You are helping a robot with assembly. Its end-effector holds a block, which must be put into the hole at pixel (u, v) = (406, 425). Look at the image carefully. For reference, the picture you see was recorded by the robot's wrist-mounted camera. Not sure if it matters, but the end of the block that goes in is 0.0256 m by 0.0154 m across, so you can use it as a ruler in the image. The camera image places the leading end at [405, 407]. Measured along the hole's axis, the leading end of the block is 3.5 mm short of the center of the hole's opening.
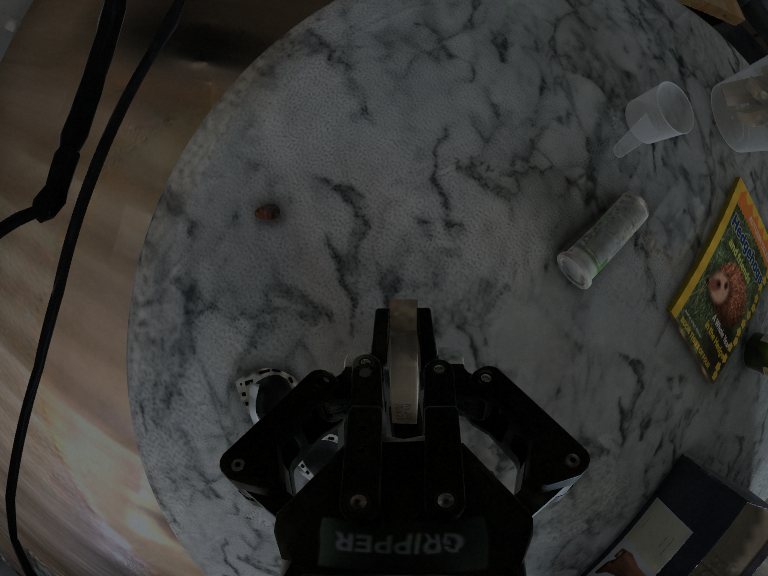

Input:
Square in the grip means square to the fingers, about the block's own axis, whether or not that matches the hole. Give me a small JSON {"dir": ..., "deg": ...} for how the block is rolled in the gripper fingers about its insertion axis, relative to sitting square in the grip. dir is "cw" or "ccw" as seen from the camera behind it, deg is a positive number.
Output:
{"dir": "cw", "deg": 4}
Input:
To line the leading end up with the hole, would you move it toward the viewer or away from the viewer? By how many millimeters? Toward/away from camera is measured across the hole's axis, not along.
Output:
toward, 10.7 mm
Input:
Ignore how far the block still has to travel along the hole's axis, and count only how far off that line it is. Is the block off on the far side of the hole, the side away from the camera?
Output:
Yes
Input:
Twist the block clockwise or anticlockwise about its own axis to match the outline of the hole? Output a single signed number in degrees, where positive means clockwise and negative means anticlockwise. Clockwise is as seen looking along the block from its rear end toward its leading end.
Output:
-10
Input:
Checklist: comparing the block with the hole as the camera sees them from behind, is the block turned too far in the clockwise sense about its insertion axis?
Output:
Yes
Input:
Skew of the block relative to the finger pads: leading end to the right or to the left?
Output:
right
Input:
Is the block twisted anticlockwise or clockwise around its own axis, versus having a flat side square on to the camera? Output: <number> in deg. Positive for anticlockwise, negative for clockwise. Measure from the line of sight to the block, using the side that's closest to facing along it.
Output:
-7
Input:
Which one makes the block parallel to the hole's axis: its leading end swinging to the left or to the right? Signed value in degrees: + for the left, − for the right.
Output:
0
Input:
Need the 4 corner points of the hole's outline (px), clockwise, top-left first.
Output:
[391, 409], [417, 406], [423, 441], [395, 445]
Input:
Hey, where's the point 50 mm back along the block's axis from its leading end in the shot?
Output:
[400, 351]
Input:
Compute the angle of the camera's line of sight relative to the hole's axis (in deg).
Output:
32 deg
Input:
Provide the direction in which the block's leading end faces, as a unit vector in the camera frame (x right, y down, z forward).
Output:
[0.09, 0.82, 0.56]
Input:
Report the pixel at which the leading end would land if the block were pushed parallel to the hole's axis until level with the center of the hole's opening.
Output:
[406, 411]
